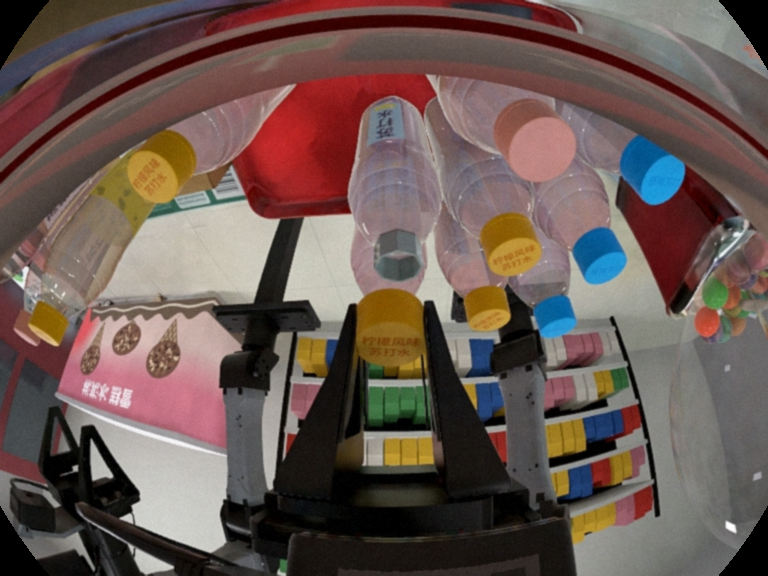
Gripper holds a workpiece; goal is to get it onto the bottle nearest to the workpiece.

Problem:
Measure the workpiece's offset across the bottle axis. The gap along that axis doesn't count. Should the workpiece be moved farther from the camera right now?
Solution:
Yes

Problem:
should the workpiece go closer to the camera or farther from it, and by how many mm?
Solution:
farther from the camera, 2.4 mm

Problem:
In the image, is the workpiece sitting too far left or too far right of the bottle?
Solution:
Left

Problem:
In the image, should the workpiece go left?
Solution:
No

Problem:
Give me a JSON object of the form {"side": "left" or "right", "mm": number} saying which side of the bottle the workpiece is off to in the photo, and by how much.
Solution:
{"side": "left", "mm": 4.8}

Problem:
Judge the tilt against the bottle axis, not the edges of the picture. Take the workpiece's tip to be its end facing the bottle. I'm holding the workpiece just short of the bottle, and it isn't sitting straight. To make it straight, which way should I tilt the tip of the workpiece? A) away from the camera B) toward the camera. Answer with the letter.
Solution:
B

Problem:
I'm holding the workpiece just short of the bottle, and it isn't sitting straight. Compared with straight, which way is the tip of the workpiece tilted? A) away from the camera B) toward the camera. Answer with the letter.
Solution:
A
